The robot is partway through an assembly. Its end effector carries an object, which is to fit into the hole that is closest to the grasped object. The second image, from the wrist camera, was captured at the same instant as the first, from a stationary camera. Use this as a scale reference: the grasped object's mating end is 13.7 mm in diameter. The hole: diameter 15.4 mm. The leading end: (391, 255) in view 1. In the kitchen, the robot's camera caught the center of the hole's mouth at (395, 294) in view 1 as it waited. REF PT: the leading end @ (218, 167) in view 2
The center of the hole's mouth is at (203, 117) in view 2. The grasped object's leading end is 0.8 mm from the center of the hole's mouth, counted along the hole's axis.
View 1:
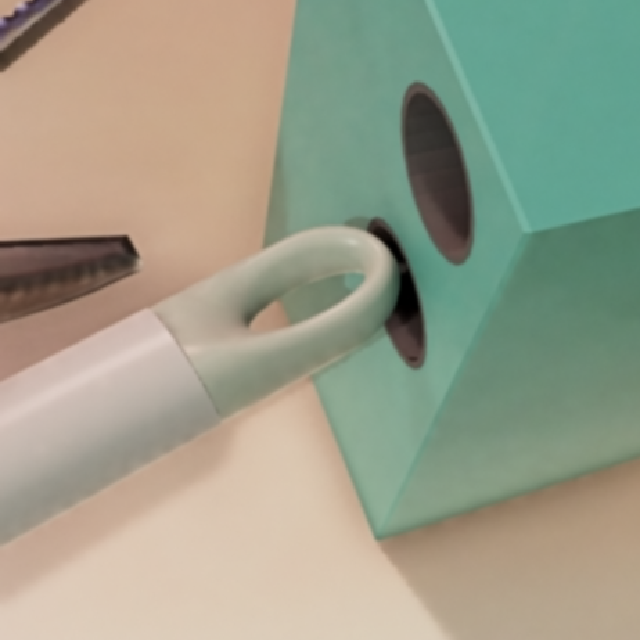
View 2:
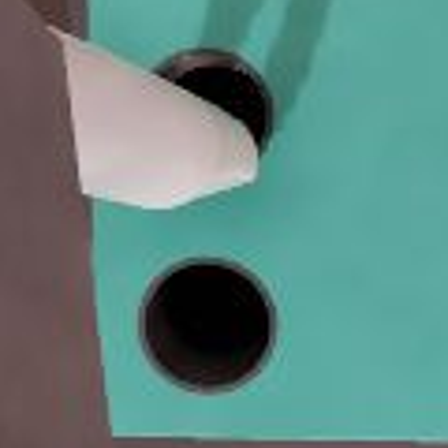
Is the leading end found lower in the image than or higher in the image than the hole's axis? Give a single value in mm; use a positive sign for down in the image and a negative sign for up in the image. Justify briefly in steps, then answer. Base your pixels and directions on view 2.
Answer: Leading end at (218, 167), hole at (203, 117)
Gap along the axis ≈ 0.8 mm
Pushed straight in, it lands at (218, 167)
Its miss has a component of 50.3 px down in the image
Scale that way ≈ 8.08 px/mm
Offset = 50.3 / 8.08 = 6.2 mm
So: 6.2
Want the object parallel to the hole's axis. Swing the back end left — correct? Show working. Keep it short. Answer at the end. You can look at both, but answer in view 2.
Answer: Leading end at (218, 167)
30 mm back along its center line: (145, 142)
If it were straight, that would be at (208, 173)
The difference has a component of 64.2 px left
At about 9.51 px/mm, that's 64.2 / 9.51 = 6.8 mm
Its back end leans asin(6.8 / 30) = 13° that way, so its leading end points right
So: no
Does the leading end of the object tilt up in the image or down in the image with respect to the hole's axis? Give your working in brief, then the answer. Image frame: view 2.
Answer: Leading end at (218, 167)
30 mm back along its center line: (145, 142)
If it were straight, that would be at (208, 173)
The difference has a component of 30.5 px up in the image
At about 9.42 px/mm, that's 30.5 / 9.42 = 3.2 mm
Its back end leans asin(3.2 / 30) = 6° that way, so its leading end points down in the image
So: down
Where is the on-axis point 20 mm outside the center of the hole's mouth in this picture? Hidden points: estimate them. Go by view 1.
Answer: (216, 337)
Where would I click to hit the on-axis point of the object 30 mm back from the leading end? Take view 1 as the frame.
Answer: (136, 392)
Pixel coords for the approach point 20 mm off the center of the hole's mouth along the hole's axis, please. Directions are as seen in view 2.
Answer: (195, 115)
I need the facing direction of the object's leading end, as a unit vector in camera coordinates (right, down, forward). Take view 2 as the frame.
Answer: [0.42, 0.09, 0.90]
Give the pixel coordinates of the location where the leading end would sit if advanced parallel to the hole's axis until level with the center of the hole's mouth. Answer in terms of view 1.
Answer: (398, 254)
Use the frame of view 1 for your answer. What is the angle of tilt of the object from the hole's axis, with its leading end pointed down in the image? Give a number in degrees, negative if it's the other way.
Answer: -14
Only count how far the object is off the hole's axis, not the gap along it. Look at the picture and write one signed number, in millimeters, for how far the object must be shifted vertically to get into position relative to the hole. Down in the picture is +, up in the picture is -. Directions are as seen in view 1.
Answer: +4.1 mm
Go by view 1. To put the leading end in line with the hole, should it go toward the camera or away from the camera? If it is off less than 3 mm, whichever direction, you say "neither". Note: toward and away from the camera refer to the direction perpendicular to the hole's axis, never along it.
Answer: away
